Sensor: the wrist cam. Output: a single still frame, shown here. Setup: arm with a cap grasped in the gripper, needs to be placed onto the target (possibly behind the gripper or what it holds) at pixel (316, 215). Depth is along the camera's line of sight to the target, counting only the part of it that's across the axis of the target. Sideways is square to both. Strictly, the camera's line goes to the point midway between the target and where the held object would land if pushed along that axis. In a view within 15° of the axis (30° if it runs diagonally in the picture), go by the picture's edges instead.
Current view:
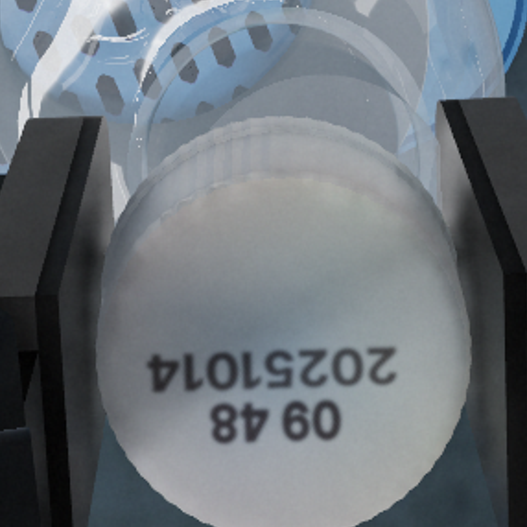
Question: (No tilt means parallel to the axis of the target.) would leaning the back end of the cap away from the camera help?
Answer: yes

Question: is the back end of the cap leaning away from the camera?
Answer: no

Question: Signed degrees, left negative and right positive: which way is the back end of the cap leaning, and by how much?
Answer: -8°

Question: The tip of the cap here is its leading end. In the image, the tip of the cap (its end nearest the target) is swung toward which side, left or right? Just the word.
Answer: right

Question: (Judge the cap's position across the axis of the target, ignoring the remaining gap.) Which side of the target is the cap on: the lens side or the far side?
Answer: the far side

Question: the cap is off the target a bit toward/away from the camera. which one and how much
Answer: away, 3 mm

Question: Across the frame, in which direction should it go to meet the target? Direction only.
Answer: right

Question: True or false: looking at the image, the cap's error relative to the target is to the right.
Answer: False

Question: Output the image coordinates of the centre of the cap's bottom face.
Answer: (281, 293)

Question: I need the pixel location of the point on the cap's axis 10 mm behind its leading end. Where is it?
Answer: (282, 336)

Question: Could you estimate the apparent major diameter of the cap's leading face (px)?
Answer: 360

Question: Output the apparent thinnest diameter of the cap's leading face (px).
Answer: 353

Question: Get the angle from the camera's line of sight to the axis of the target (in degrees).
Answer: 22

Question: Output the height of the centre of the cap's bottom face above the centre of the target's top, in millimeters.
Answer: 4

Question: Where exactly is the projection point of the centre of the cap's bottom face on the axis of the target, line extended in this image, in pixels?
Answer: (326, 230)

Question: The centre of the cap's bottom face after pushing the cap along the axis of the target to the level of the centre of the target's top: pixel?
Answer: (272, 276)
